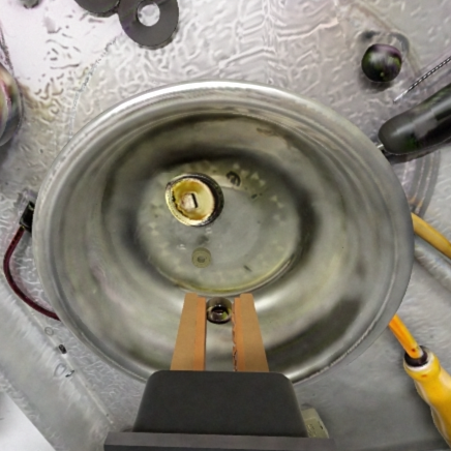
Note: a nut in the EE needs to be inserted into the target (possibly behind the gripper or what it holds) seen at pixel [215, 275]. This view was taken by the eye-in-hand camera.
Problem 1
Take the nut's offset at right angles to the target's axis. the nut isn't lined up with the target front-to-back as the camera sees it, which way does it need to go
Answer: forward, toward the camera

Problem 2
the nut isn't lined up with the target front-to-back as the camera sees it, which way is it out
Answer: back, away from the camera

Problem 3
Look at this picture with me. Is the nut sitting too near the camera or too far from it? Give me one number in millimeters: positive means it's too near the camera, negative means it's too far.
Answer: -6.8 mm

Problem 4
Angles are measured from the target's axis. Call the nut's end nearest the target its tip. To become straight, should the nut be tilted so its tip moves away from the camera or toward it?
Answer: It should be tilted so its tip moves away from the camera.

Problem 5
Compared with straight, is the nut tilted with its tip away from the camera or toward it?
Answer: It's tilted with its tip toward the camera.

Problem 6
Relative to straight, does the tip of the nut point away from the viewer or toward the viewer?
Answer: toward

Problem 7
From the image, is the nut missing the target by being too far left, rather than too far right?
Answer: No

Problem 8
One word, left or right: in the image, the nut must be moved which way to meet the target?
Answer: left

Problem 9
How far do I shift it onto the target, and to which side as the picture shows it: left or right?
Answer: 1.6 mm to the left
